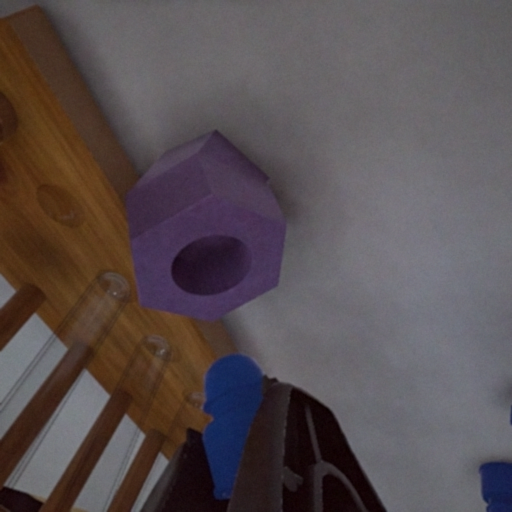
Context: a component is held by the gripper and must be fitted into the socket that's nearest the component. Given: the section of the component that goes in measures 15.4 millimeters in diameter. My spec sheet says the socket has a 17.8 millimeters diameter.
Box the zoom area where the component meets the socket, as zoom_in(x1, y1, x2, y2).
zoom_in(70, 180, 340, 450)
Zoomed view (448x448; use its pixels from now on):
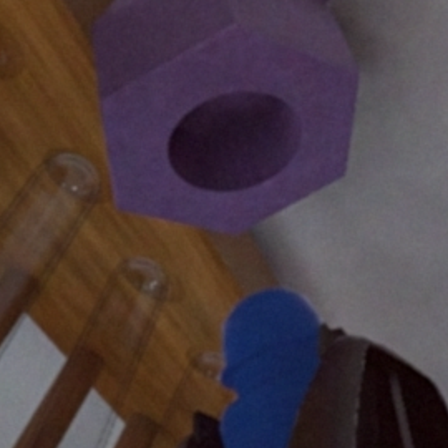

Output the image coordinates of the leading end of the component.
(261, 303)

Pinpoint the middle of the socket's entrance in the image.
(236, 144)

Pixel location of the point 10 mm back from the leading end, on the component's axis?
(291, 392)

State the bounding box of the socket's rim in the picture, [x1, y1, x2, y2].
[167, 91, 302, 191]

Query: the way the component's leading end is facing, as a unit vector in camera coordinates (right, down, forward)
[-0.33, -0.78, 0.54]

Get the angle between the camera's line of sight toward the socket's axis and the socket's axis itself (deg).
44.8°

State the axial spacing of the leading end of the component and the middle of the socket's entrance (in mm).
24.4 mm

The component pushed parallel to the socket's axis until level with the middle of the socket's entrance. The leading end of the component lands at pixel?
(221, 149)

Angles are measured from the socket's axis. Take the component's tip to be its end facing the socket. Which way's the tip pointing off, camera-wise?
Toward the camera.

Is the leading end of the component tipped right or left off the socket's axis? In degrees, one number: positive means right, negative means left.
-3.4

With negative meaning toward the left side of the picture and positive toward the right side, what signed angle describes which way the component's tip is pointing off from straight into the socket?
-3.4°

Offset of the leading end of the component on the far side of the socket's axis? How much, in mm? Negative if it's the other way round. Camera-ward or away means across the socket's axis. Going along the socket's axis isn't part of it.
+0.1
